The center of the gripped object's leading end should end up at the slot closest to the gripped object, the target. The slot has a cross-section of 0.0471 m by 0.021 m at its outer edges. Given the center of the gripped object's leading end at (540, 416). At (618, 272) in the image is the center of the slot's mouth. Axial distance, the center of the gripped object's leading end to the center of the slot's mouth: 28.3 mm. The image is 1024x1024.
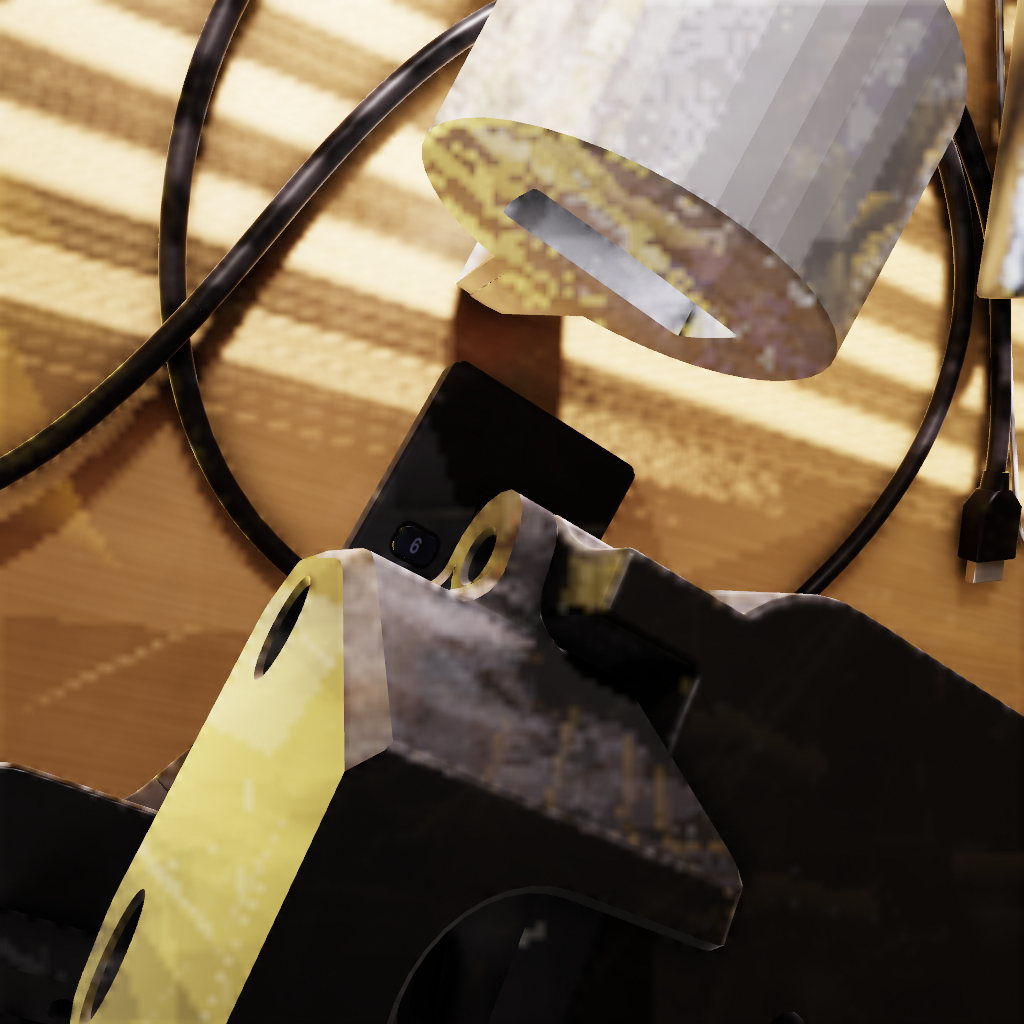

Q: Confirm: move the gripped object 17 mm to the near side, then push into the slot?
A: Not yet. Tilt the gripped object's back end 4 degrees to the far side, pivoting on its leading end. Roll it 6 degrees clockwise, as seen from its back end. Then make that move, and slide it straight in.
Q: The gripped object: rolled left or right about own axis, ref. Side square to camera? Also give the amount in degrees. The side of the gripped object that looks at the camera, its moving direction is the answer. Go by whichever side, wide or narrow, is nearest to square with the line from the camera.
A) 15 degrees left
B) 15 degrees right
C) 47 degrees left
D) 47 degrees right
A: B
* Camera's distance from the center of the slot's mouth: 15.4 cm
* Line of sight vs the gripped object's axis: 79 degrees
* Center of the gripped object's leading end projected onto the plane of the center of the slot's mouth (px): (604, 295)
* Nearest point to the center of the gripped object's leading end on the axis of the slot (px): (546, 407)
